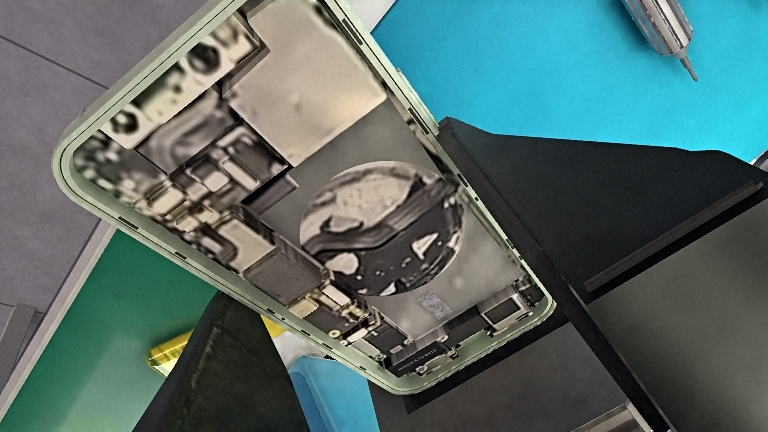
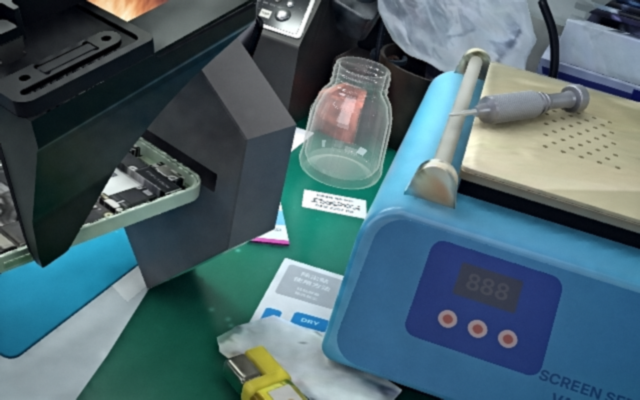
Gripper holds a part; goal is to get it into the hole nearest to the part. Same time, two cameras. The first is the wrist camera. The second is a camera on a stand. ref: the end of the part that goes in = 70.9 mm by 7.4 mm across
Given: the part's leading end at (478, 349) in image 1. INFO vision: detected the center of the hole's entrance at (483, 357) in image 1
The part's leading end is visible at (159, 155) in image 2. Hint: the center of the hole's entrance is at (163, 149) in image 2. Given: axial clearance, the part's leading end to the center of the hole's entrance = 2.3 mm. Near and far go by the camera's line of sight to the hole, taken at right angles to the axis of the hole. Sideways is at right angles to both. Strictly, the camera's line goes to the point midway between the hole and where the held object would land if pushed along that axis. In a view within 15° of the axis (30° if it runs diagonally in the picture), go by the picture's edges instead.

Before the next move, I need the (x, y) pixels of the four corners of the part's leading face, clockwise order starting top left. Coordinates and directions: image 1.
(412, 378), (541, 302), (550, 318), (417, 395)
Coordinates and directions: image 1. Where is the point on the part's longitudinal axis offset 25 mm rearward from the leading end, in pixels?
(448, 322)
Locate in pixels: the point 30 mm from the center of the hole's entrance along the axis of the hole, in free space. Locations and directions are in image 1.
(448, 323)
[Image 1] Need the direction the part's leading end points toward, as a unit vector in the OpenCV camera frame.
[0.54, 0.55, 0.63]
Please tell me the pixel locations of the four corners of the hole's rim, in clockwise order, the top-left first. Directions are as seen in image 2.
(116, 109), (217, 174), (214, 192), (115, 127)
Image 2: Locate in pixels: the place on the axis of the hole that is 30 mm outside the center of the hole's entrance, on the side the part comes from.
(111, 164)
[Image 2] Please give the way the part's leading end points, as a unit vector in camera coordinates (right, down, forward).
[0.61, -0.27, 0.74]
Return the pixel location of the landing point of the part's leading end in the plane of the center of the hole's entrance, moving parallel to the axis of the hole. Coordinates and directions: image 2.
(163, 154)
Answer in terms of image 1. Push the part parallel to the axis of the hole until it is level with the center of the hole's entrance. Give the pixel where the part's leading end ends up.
(480, 352)
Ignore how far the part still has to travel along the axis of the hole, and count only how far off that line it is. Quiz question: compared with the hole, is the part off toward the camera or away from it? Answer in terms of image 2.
Away from it
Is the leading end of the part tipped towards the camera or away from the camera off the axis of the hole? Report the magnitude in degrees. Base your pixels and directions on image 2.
1 degree away
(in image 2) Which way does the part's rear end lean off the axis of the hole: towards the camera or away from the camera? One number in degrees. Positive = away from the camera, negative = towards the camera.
-1
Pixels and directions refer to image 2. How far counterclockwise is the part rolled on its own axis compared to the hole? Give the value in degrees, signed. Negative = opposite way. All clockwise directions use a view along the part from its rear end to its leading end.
-1
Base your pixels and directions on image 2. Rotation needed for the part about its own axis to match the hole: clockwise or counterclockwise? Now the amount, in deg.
1 degree counterclockwise
